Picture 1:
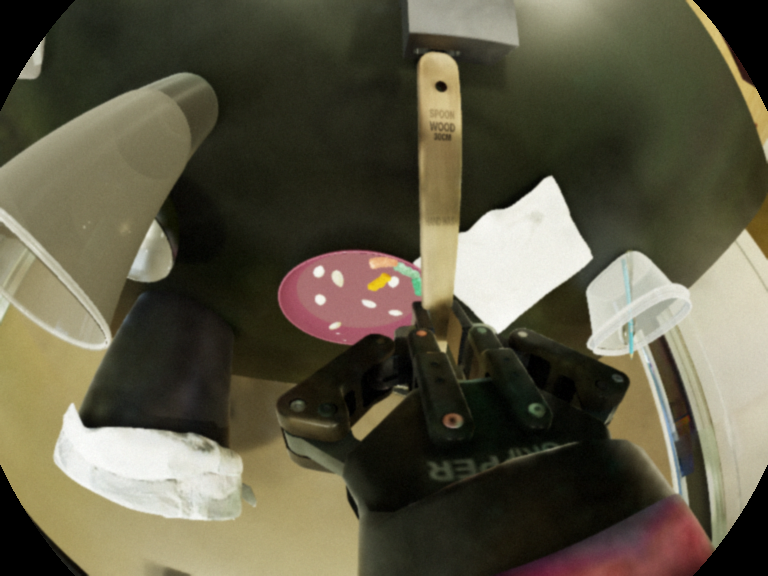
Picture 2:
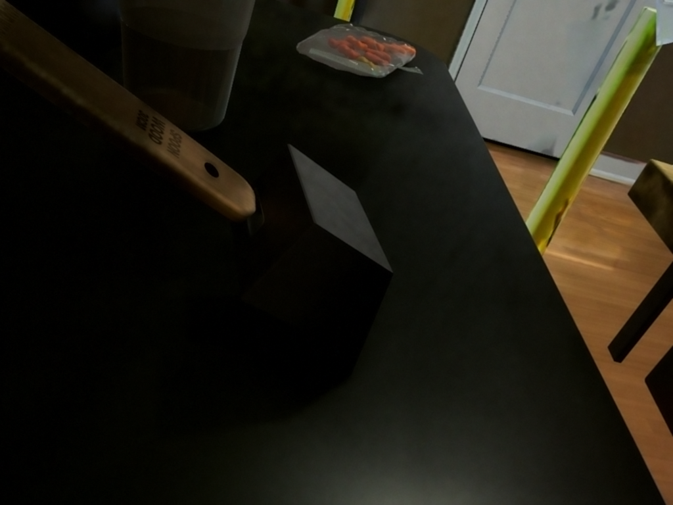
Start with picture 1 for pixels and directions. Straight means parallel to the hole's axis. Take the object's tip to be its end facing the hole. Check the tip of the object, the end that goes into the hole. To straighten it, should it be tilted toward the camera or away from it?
Toward the camera

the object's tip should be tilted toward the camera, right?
yes

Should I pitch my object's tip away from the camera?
No.

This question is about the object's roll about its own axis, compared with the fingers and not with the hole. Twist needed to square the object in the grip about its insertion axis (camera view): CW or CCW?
CCW

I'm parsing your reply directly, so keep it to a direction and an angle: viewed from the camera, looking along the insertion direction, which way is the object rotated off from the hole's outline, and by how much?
clockwise 8°
